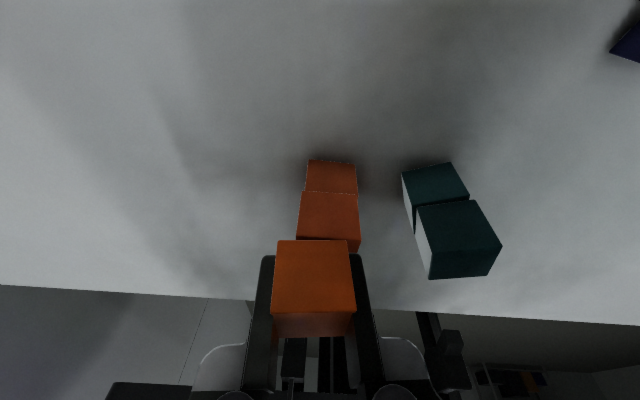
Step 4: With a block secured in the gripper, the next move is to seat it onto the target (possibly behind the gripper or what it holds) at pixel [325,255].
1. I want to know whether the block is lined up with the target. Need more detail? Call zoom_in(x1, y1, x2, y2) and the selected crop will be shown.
zoom_in(240, 170, 430, 360)
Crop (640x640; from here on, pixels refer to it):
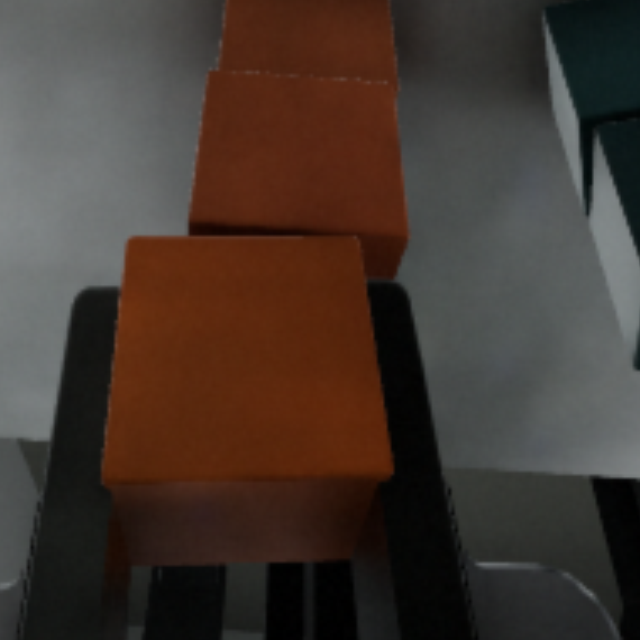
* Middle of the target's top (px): x=289, y=289
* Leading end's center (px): x=240, y=295
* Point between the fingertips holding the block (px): x=241, y=323
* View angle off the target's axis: 60 degrees
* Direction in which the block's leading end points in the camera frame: [-0.05, -0.70, 0.71]
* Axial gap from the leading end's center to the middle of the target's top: 2.6 mm
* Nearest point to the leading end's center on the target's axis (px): x=289, y=308
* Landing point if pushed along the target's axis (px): x=241, y=276
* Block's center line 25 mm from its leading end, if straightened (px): x=224, y=523
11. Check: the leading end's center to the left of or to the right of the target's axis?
Left
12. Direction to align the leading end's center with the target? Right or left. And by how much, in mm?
Right, 6.0 mm
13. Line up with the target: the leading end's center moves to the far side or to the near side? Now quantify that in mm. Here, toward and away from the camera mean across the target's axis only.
Far side, 2.4 mm
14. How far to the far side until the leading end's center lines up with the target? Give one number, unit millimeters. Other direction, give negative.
2.4
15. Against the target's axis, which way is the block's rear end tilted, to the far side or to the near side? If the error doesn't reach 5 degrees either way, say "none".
none
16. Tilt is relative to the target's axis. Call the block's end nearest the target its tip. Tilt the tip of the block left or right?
Right
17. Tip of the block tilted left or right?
Left
